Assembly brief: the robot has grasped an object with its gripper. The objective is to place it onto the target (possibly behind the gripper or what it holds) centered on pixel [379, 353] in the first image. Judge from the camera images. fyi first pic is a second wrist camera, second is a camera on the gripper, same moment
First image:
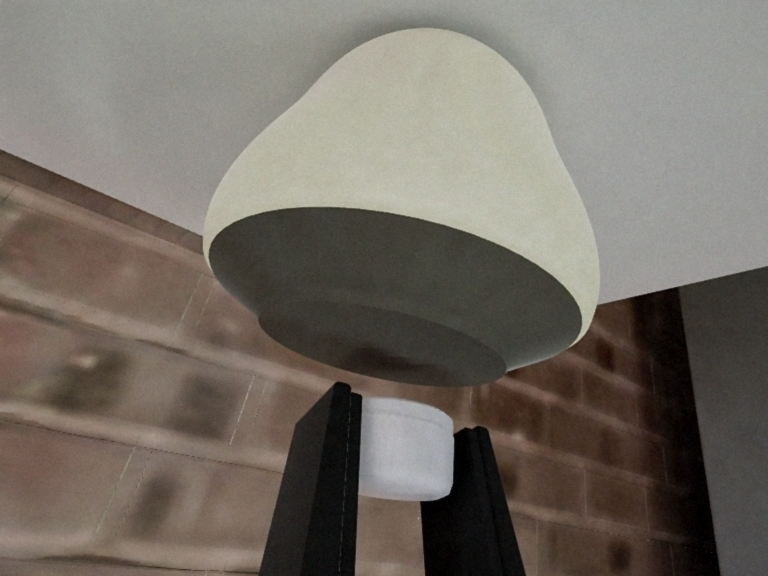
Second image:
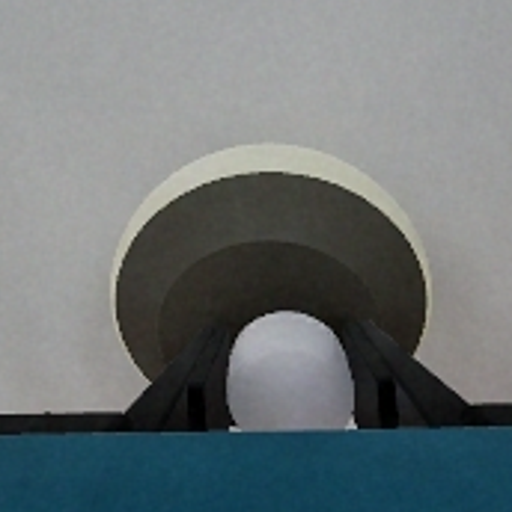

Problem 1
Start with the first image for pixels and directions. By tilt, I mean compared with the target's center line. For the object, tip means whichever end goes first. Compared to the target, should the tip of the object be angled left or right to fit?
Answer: Right.
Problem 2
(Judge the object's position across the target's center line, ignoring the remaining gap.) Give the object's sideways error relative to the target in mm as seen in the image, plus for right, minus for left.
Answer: +7.1 mm
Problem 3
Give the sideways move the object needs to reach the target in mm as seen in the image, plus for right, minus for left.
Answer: -7.1 mm
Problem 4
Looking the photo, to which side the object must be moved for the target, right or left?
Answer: Left
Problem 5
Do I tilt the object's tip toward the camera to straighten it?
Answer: Yes.
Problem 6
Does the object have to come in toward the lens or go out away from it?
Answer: out
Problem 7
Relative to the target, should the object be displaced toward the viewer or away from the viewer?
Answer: Away from the viewer
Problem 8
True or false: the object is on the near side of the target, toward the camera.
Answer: True
